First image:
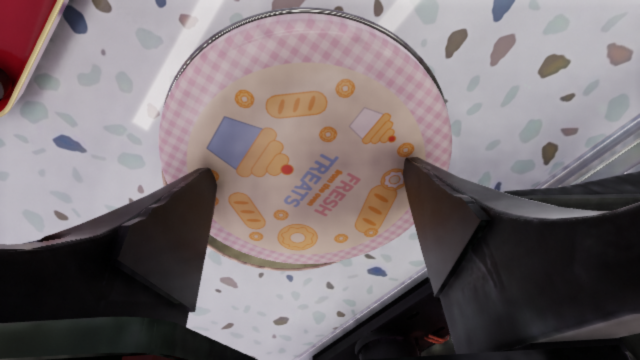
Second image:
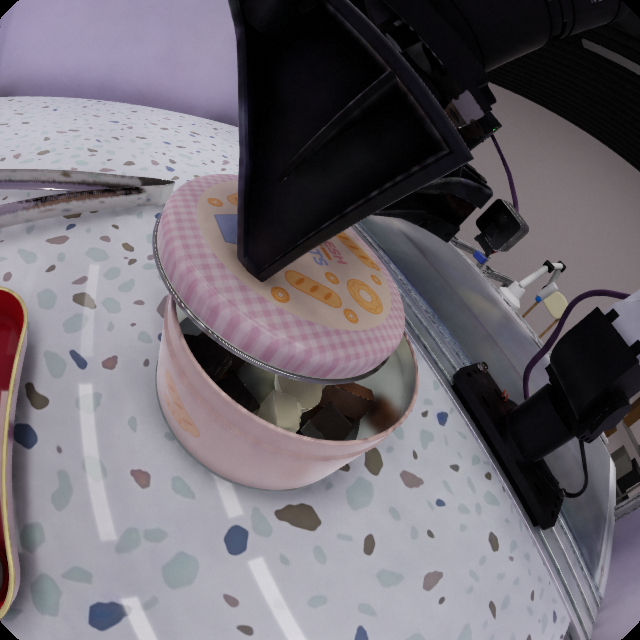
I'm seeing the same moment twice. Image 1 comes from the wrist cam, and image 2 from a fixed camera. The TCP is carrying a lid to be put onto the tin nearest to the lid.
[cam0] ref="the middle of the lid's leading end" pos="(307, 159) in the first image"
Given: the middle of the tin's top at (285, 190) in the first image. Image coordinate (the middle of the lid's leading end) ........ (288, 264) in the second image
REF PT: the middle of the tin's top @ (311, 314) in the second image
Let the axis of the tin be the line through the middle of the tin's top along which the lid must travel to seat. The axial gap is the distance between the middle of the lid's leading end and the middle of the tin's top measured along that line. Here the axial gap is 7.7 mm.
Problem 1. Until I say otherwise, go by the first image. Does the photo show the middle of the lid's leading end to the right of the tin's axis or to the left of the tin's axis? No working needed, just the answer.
Right

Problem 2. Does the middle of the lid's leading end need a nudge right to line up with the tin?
No

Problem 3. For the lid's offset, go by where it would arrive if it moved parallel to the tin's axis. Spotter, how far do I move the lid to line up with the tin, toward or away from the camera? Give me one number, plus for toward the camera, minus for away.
-25.8 mm

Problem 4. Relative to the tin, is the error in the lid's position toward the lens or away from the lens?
Toward the lens

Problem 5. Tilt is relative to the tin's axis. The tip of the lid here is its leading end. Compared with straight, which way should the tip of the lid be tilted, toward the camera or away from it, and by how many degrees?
Away from the camera, 4.5°

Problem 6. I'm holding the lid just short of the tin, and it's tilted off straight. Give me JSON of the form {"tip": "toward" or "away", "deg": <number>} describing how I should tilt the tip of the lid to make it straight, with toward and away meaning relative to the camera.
{"tip": "away", "deg": 4.5}
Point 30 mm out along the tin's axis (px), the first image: (281, 227)
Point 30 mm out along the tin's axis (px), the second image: (343, 267)
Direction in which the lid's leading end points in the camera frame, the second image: [-0.53, 0.62, 0.58]
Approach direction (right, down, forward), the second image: [-0.46, 0.67, 0.58]
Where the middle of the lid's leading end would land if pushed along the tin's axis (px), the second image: (282, 275)
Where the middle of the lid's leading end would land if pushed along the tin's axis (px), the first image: (307, 151)

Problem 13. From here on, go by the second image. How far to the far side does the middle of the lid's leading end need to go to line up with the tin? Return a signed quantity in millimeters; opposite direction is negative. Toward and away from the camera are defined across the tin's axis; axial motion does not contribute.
-16.4

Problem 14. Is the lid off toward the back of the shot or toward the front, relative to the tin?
Toward the back

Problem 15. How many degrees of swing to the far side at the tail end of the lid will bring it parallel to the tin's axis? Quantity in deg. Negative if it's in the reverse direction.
0.6
